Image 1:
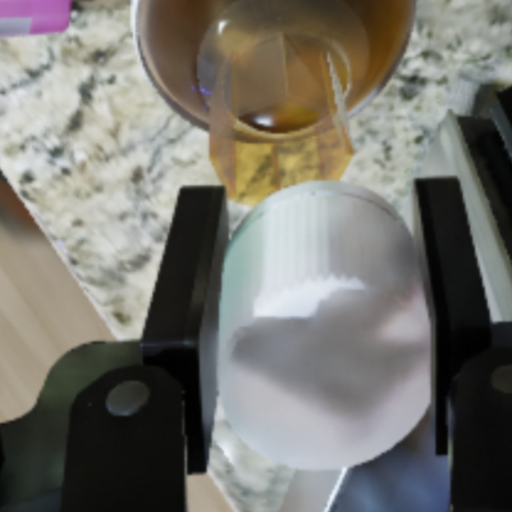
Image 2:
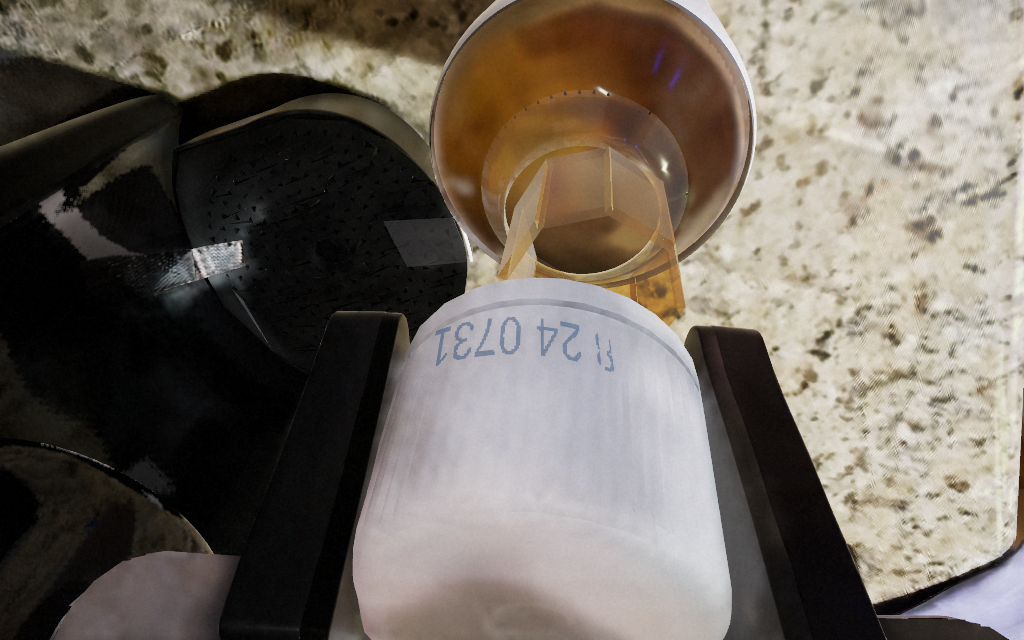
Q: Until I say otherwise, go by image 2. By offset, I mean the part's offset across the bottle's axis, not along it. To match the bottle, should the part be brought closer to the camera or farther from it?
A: Farther

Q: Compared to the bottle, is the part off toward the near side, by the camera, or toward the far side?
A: Toward the near side, 2.7 mm.

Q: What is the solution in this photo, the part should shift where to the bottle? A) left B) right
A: B

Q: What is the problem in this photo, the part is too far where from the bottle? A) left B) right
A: A

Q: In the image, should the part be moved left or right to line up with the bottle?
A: Right

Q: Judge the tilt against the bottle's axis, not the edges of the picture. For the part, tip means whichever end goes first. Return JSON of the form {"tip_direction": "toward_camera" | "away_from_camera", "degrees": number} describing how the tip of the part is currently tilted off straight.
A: {"tip_direction": "toward_camera", "degrees": 7}
